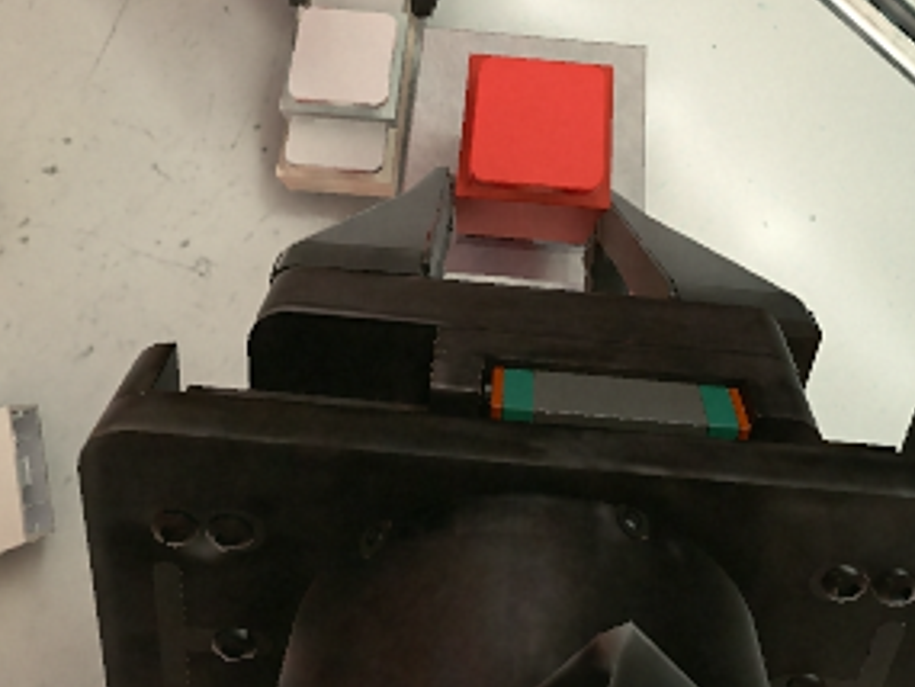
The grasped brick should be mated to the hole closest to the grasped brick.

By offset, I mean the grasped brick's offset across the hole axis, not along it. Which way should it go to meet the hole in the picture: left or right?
Right

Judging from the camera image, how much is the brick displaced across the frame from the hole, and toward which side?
3 mm toward the left

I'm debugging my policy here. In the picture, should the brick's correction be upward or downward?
Upward

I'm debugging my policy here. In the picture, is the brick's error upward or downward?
Downward

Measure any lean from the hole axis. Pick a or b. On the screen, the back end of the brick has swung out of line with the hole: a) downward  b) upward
b

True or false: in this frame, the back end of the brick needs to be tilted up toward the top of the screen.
False

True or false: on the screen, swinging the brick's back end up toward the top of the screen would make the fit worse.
True
